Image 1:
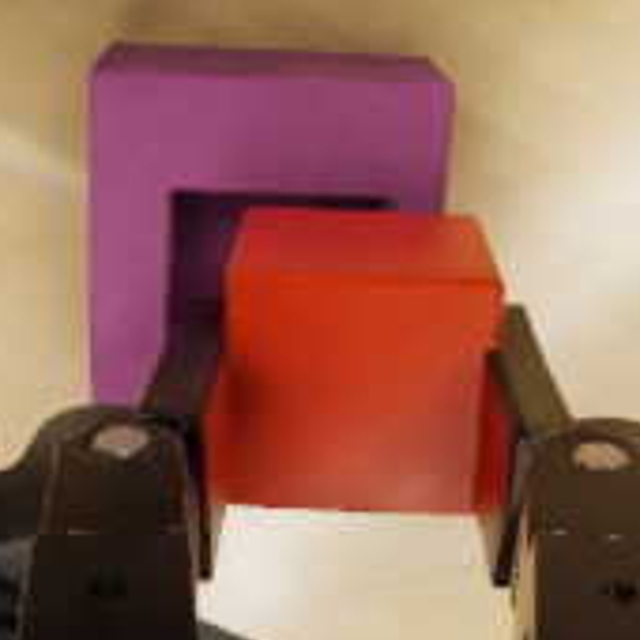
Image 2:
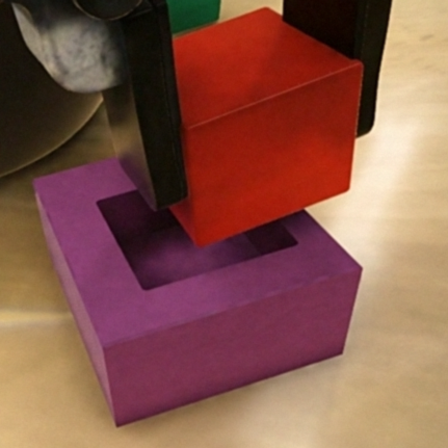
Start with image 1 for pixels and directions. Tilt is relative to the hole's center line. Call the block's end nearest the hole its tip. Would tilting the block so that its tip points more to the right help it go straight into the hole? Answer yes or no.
no

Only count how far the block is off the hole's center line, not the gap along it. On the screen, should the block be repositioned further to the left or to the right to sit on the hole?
It should be repositioned further to the left.

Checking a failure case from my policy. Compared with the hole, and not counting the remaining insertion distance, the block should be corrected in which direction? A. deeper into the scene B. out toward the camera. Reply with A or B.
B

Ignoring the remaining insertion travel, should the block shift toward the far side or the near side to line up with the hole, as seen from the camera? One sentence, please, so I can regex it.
It should shift toward the near side.
